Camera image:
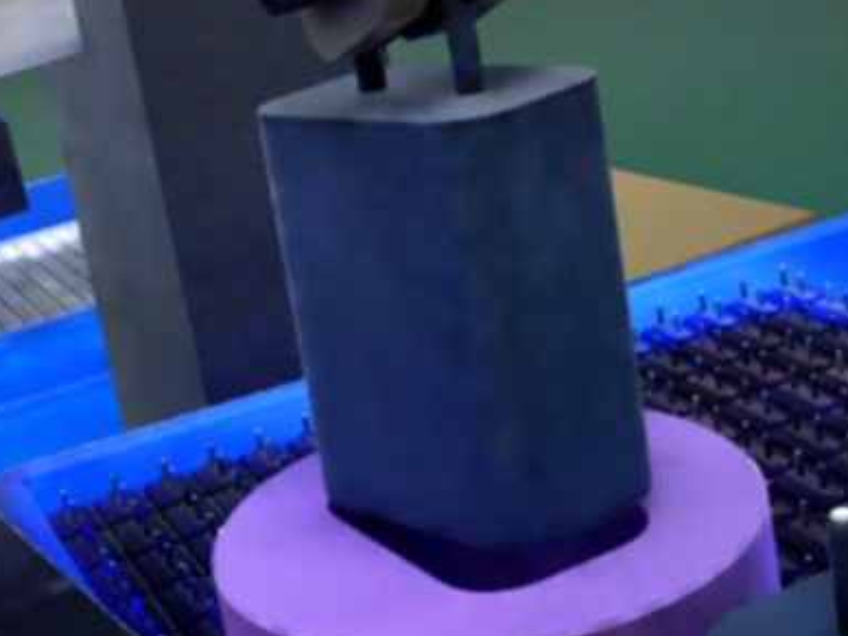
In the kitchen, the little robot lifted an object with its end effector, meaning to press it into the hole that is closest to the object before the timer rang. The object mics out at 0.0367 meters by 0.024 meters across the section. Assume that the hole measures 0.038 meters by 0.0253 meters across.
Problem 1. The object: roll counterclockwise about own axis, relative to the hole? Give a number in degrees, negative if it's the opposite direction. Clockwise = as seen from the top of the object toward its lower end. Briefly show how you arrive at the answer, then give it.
Across its lower end, its midline runs from (411, 533) to (553, 456)
Matched to the hole, that would run from (395, 526) to (570, 461)
So it's rolled about 14° counterclockwise
Final answer: 14

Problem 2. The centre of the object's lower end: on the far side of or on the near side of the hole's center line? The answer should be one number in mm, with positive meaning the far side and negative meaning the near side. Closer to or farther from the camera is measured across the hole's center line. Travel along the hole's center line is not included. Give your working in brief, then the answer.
Lower end at (484, 493), hole at (480, 509)
Gap along the axis ≈ 0.7 mm
Pushed straight in, it lands at (485, 499)
Its miss has a component of 9.9 px to the far side
Scale that way ≈ 3.76 px/mm
Offset = 9.9 / 3.76 = 2.6 mm
Final answer: 2.6

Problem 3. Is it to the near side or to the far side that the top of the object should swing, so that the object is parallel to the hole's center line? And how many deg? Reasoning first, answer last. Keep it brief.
Lower end at (484, 493)
50 mm back along its center line: (417, 70)
If it were straight, that would be at (411, 73)
The difference has a component of 2.9 px to the far side
At about 1.91 px/mm, that's 2.9 / 1.91 = 1.5 mm
Its top leans asin(1.5 / 50) = 2° that way, so its lower end points to the near side
Final answer: near side, 2°
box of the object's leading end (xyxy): [326, 438, 652, 558]
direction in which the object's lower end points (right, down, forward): [0.18, 0.96, 0.22]
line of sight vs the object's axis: 67°
